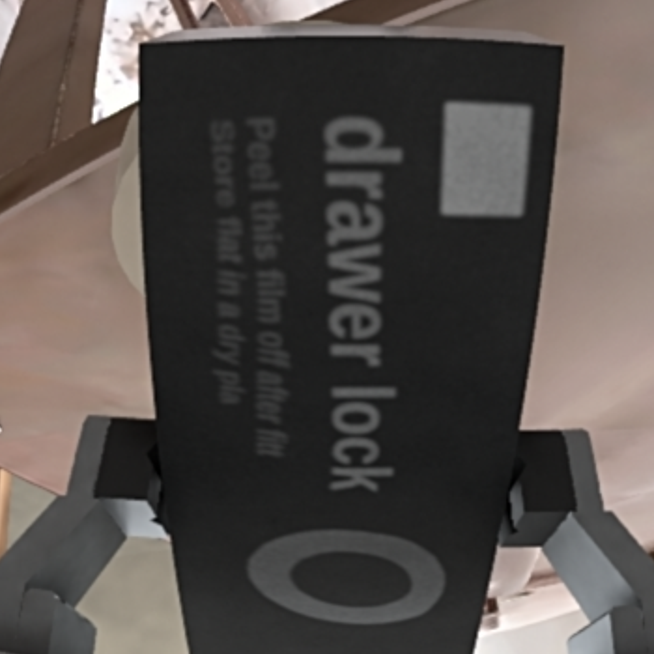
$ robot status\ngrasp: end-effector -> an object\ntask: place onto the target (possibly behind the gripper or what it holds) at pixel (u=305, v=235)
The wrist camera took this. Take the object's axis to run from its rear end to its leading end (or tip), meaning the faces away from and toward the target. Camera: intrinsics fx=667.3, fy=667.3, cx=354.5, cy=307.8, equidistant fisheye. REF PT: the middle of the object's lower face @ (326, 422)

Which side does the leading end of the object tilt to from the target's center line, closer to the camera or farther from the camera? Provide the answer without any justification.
farther

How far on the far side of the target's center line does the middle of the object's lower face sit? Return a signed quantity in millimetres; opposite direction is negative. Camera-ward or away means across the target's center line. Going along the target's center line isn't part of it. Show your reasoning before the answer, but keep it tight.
Leading end at (326, 422), target at (305, 235)
Gap along the axis ≈ 49.8 mm
Pushed straight on, it lands at (299, 234)
Its miss has a component of 2.5 px closer to the camera
Scale that way ≈ 2.83 px/mm
Offset = 2.5 / 2.83 = 0.9 mm
Final answer: -0.9

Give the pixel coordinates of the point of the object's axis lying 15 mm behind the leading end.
(324, 474)

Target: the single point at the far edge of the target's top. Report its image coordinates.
(320, 341)

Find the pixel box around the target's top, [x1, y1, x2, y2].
[112, 74, 490, 342]
